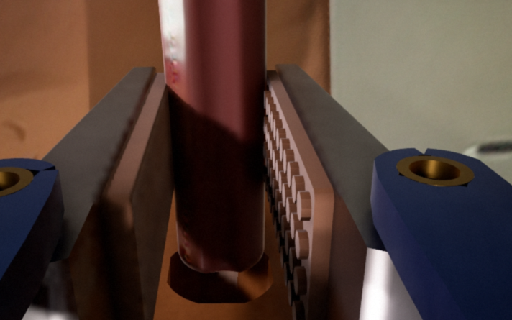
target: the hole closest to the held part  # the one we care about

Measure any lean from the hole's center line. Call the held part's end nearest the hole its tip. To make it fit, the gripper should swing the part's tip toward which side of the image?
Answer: Left
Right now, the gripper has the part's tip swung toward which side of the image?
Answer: Right
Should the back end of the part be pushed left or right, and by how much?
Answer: Right, 4°
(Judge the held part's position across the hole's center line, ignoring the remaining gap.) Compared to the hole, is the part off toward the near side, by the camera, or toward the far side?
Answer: Toward the far side, 5 mm.
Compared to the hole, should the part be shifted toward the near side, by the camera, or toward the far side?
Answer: Toward the near side, 5 mm.
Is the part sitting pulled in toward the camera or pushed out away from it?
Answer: Pushed out away from the camera, 5 mm.
